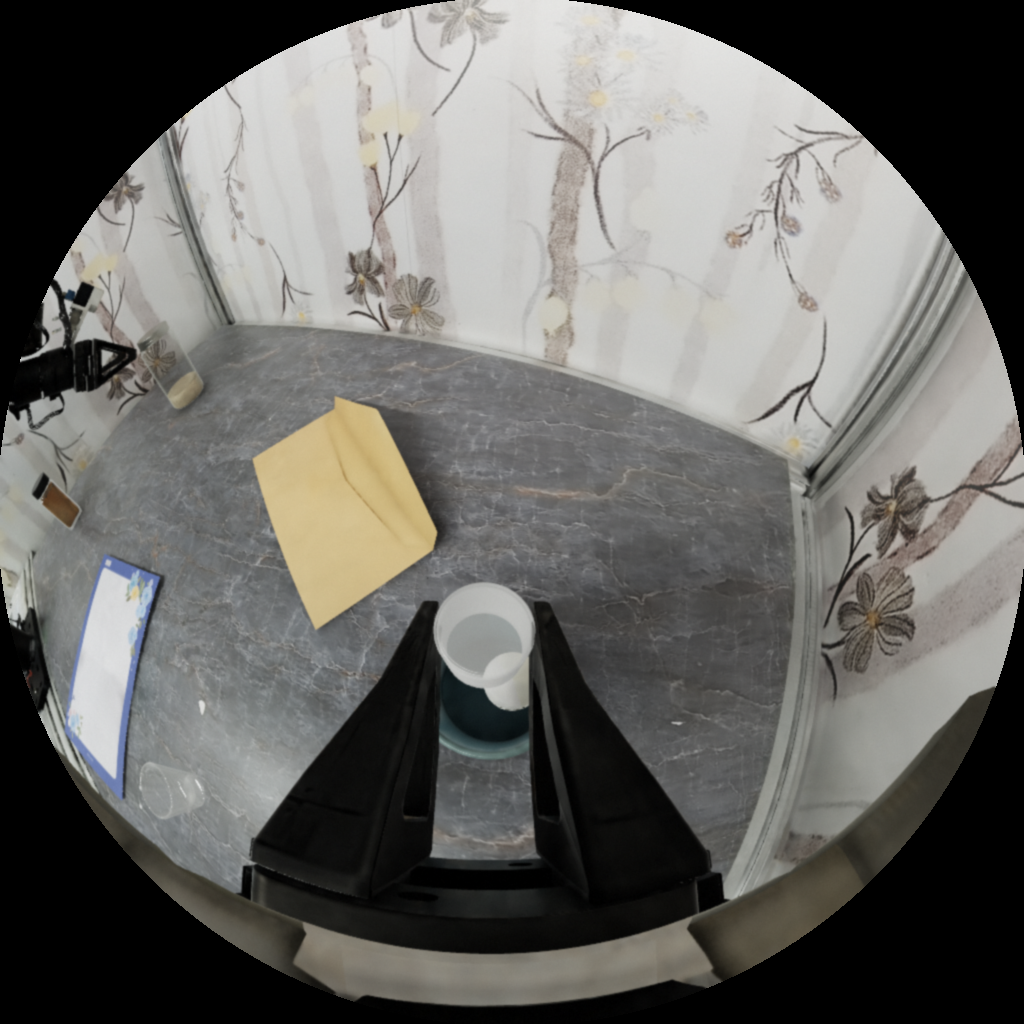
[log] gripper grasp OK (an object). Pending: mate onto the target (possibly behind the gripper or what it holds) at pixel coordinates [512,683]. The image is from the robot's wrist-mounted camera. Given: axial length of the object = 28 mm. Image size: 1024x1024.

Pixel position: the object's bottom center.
(484, 649)
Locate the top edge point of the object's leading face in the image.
(485, 611)
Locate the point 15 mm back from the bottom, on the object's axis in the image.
(484, 639)
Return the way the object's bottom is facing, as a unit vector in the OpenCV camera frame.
[-0.07, 0.54, 0.84]
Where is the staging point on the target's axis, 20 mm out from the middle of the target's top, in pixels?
(512, 678)
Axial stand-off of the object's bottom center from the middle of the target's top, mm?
Can't tell exactly when looking along the axis: probably 14 to 29 mm. A side view would settle it.
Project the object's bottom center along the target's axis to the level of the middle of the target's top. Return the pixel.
(488, 661)
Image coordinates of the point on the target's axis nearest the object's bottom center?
(513, 675)
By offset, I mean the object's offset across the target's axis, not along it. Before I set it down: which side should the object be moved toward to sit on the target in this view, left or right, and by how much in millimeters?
Right, 9.0 millimeters
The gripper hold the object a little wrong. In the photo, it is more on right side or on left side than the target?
Left side
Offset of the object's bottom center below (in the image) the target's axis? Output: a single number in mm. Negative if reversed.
-8.7
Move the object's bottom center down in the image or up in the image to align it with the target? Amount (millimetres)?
8.7 mm down
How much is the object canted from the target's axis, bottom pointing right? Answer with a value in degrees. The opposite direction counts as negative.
-4
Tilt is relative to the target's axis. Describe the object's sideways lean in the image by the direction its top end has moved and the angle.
Right, 4°
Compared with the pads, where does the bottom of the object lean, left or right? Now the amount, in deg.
0°
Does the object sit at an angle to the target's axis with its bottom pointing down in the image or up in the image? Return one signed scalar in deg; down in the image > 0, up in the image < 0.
0
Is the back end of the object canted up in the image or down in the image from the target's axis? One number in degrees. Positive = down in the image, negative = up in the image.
0
